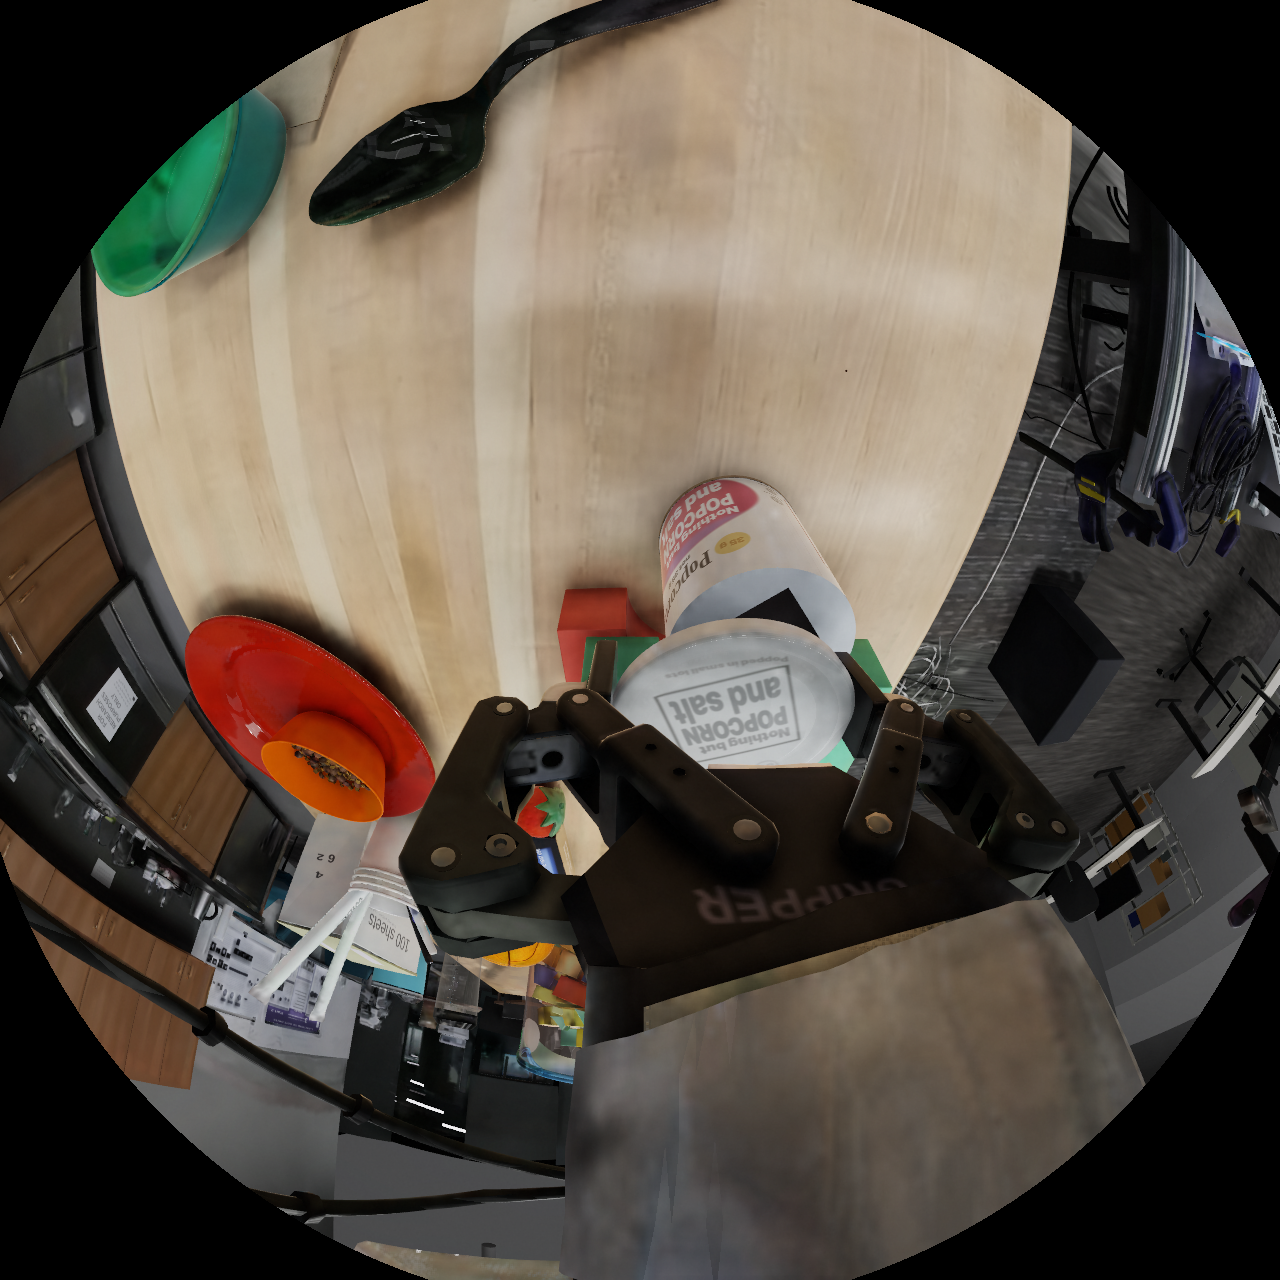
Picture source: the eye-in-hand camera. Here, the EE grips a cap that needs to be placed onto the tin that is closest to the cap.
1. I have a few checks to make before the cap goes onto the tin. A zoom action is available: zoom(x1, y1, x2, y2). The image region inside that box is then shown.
zoom(400, 380, 940, 920)
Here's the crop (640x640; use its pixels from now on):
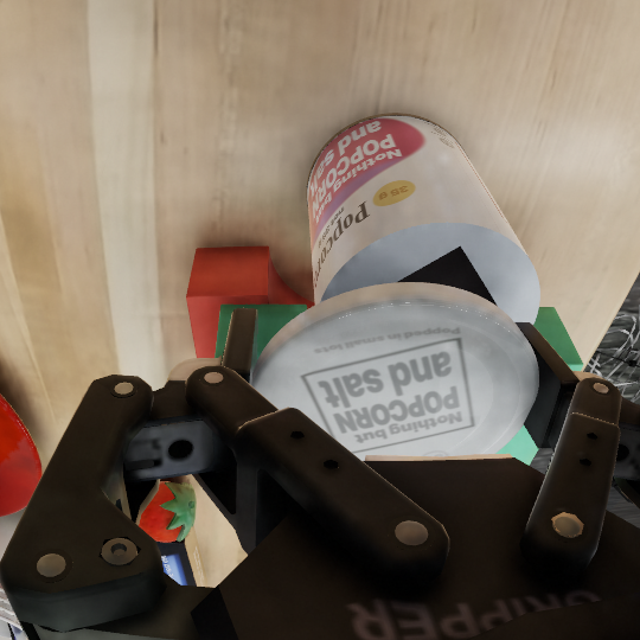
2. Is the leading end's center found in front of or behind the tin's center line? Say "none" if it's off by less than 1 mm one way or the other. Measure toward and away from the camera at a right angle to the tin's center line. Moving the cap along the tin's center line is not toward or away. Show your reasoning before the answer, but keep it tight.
Leading end at (393, 395), tin at (432, 321)
Gap along the axis ≈ 31.0 mm
Pushed straight on, it lands at (378, 320)
Its miss has a component of 14.8 px toward the viewer
Scale that way ≈ 2.31 px/mm
Offset = 14.8 / 2.31 = 6.4 mm
Answer: in front
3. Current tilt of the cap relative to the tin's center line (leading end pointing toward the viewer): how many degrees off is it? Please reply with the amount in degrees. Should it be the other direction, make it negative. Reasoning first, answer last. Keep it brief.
If it were straight, the cap would be seen about 50° from end-on
It's seen about 49° from end-on
Its tail end leans 50 - 49 = 1° toward the viewer, so its leading end points away from the viewer
Answer: -1
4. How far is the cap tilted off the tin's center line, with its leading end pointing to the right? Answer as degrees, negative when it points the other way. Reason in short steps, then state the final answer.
Leading end at (393, 395)
10 mm back along its center line: (397, 423)
If it were straight, that would be at (398, 424)
The difference has a component of 0.9 px to the left
At about 3.81 px/mm, that's 0.9 / 3.81 = 0.2 mm
Its tail end leans asin(0.2 / 10) = 1° that way, so its leading end points to the right
Answer: 1
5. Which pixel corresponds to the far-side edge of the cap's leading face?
(414, 469)
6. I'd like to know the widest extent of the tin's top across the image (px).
229 px
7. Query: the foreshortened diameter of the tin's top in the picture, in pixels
168 px
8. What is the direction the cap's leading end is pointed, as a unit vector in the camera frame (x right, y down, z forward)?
[0.02, -0.64, 0.77]
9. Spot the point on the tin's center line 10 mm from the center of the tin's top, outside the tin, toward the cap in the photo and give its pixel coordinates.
(438, 343)
